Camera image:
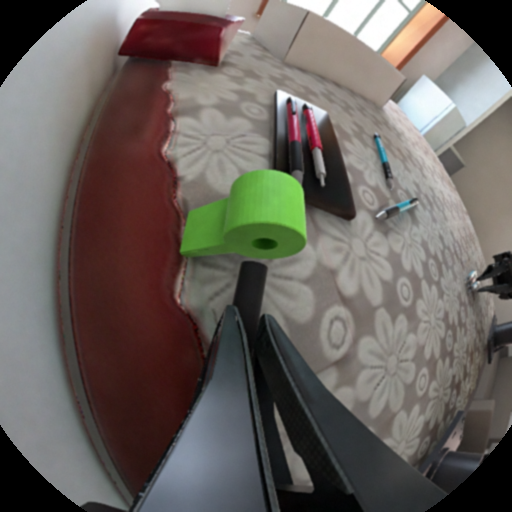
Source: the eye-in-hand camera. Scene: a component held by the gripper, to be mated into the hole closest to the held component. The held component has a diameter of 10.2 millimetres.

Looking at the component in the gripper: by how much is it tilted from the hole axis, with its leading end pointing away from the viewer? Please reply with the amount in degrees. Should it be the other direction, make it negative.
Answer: 1

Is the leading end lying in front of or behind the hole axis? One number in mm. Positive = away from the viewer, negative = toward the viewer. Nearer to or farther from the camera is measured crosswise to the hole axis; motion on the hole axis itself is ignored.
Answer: -6

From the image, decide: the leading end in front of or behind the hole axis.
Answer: in front

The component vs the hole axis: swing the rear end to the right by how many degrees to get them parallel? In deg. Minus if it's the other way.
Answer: 7

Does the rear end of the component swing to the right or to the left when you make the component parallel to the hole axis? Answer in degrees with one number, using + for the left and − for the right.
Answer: -7
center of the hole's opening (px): [264, 244]
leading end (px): [254, 266]
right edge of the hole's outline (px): [278, 244]
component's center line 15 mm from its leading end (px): [246, 306]
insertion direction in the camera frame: [0.06, -0.93, 0.37]
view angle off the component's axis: 71 degrees
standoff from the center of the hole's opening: 12 mm
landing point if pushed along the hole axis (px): [256, 237]
